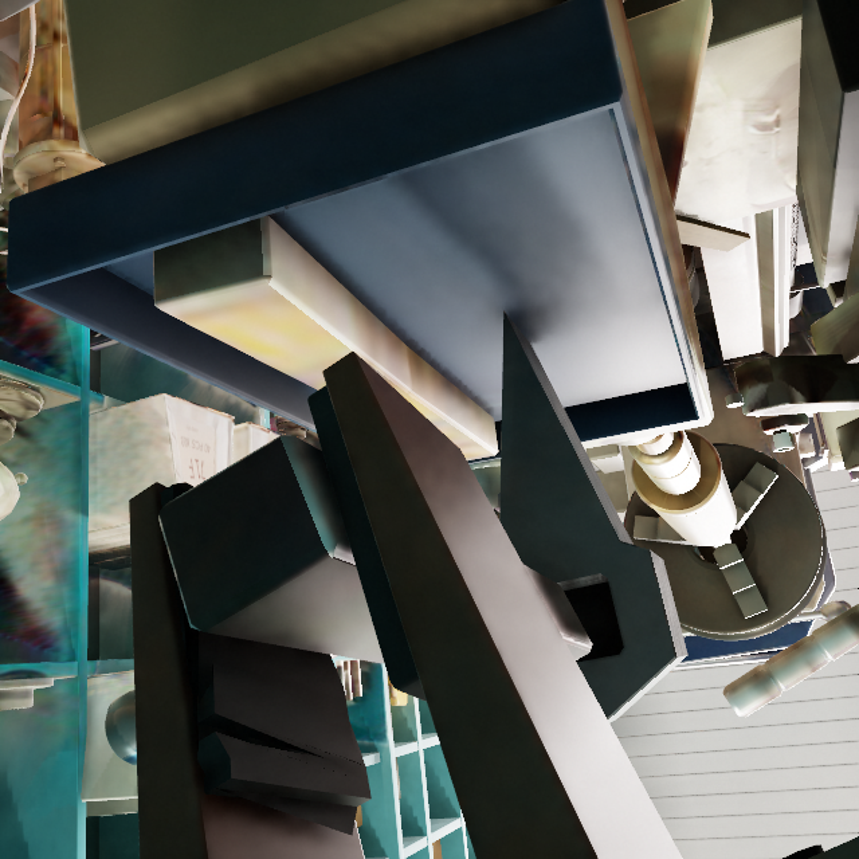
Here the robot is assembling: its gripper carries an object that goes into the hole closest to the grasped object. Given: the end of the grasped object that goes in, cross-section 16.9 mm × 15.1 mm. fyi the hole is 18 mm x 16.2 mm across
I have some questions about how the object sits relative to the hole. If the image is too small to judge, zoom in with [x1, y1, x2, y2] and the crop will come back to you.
[450, 500, 730, 780]
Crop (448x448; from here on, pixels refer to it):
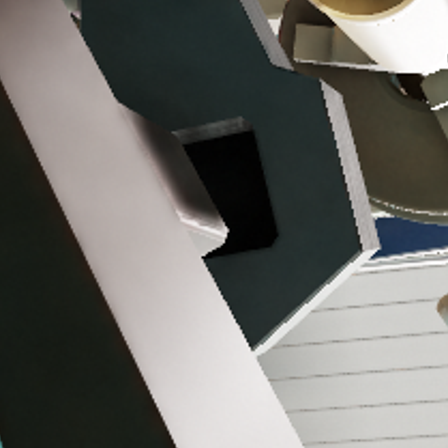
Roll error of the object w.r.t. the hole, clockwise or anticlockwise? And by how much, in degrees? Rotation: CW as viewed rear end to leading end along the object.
18.0° anticlockwise
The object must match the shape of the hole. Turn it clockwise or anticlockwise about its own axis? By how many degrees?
18.0° clockwise
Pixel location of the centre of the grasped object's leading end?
(147,217)
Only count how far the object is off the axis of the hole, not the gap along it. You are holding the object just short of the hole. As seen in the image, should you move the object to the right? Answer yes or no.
Yes
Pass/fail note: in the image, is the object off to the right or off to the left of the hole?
Off to the left
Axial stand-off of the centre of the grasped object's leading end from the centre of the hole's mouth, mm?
Can't tell exactly when looking along the axis: about 0 to 17 mm. A side view would help.
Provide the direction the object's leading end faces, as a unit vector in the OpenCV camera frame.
[0.42, 0.32, 0.85]
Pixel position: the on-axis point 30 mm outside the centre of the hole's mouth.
(138,188)
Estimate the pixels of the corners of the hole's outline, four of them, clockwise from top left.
(115,144), (250,114), (280,245), (141,271)
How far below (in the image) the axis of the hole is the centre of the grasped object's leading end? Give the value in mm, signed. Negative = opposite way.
3
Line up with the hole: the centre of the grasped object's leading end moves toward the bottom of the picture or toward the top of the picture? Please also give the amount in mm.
3 mm up
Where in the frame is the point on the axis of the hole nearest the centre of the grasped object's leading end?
(183,192)
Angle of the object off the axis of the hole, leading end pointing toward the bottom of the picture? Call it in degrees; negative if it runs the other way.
6.4
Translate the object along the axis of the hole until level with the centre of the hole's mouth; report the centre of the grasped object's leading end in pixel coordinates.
(161,217)
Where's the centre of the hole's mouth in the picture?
(195,193)
